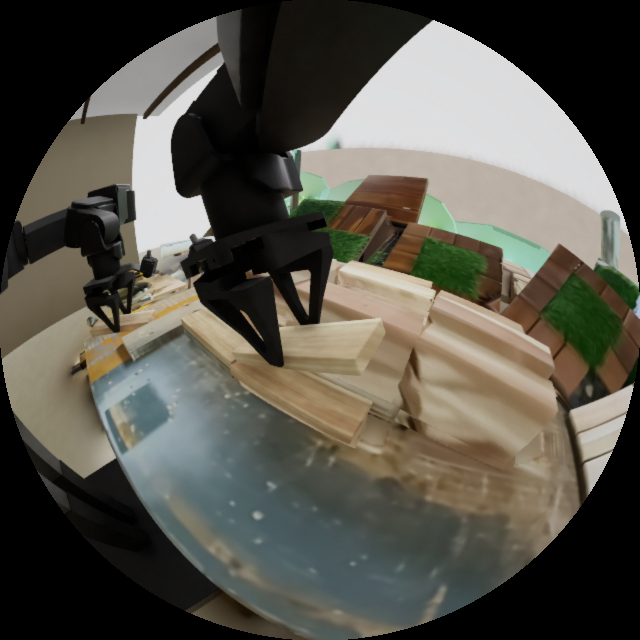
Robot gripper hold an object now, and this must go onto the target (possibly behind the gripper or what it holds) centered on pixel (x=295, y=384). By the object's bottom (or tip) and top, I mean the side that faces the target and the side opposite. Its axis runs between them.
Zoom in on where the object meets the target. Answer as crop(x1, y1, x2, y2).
crop(120, 250, 380, 510)
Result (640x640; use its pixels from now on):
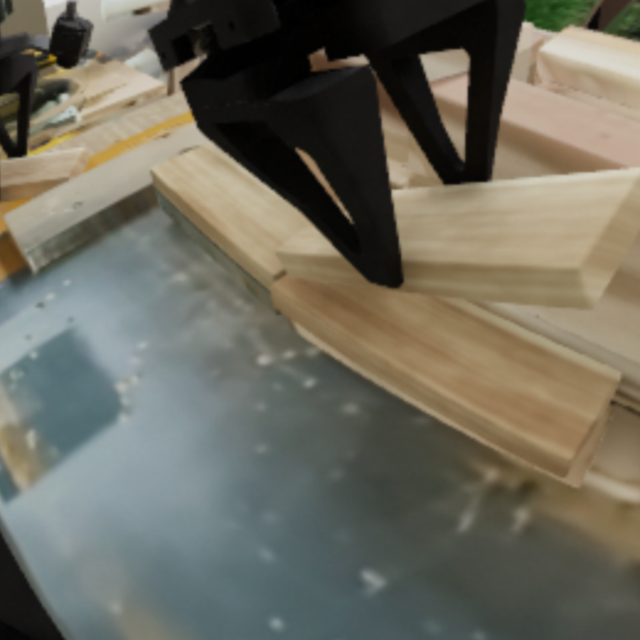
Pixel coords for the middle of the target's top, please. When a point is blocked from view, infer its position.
(431, 331)
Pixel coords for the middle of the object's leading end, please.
(438, 251)
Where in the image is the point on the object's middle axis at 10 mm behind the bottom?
(426, 227)
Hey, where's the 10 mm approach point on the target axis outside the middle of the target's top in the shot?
(431, 313)
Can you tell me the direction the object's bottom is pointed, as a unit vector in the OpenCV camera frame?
[0.37, 0.86, 0.34]
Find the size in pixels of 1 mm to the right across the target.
2.5
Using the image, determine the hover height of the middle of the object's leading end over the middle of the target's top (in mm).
41.4
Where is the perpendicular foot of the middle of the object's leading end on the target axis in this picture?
(431, 251)
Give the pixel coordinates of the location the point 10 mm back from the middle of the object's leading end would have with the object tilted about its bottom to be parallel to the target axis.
(438, 228)
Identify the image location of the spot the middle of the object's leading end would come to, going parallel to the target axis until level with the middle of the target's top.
(437, 330)
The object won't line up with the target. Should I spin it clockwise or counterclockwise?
Spin it 1.8° counterclockwise.
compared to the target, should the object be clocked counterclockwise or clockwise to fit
counterclockwise
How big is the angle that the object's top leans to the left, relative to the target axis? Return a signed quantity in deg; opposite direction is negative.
25.0
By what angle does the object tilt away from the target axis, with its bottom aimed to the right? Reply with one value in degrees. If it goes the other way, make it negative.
25.0
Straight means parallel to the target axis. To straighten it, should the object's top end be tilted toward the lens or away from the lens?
Toward the lens, 11.0 degrees.
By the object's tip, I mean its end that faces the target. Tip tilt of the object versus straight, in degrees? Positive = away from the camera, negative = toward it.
-11.0°
